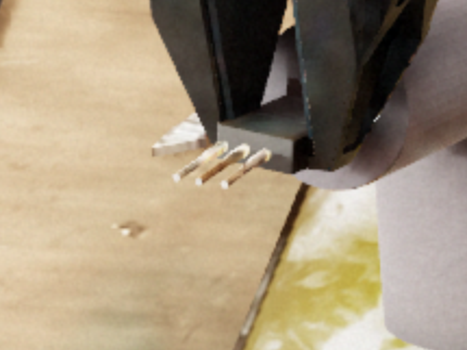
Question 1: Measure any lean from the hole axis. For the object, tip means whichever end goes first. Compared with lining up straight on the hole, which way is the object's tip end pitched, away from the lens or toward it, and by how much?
Toward the lens, 2.8°
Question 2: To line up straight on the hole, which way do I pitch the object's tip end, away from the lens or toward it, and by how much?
Away from the lens, 2.8°
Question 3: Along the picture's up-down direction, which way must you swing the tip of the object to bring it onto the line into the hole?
Downward
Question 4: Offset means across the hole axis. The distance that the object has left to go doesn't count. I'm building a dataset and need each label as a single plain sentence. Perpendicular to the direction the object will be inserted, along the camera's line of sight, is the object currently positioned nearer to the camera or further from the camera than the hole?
It is positioned further from the camera.
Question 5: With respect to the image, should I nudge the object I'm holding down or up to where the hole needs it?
up
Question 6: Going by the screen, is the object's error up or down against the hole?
The error is down on the screen.
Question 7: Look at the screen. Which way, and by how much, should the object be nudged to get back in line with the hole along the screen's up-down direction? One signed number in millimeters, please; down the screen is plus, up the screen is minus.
-1.4 mm
